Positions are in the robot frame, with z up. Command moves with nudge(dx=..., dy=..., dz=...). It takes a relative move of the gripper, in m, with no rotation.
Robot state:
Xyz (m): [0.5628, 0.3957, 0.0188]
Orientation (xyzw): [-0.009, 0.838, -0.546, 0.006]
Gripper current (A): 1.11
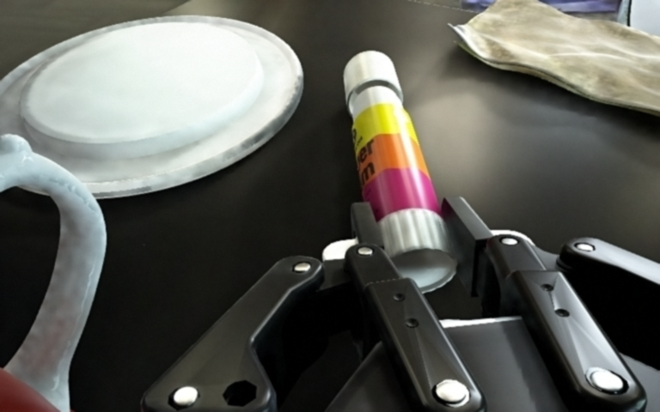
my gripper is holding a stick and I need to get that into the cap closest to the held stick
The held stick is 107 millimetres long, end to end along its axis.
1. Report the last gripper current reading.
1.11 A

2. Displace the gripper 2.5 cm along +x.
nudge(dx=0.0250, dy=0.0000, dz=0.0000)
